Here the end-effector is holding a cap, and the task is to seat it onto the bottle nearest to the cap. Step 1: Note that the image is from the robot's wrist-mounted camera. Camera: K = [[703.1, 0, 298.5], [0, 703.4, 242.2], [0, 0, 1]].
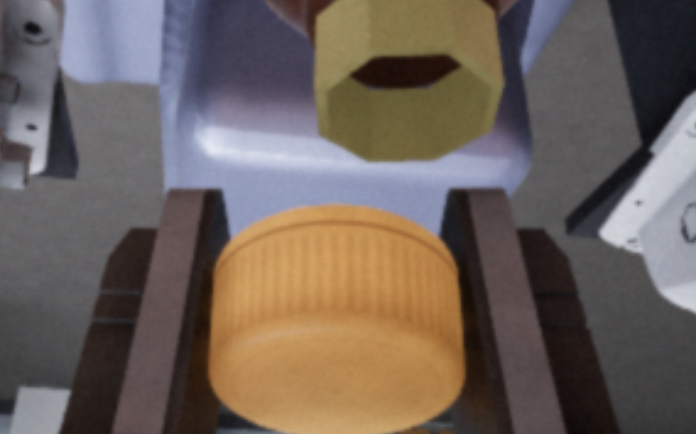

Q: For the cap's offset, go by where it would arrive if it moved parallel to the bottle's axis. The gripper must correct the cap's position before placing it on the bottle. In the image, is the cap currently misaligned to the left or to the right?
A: To the left
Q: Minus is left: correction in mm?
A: 9.9 mm
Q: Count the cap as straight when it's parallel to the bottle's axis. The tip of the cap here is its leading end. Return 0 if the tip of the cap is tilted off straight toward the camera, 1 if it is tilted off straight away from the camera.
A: 1
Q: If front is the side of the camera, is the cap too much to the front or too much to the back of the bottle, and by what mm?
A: Too much to the back, 6.8 mm.
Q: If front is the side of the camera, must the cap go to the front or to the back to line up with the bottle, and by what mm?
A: To the front, 6.8 mm.
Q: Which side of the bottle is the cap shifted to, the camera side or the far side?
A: The far side, 6.8 mm.
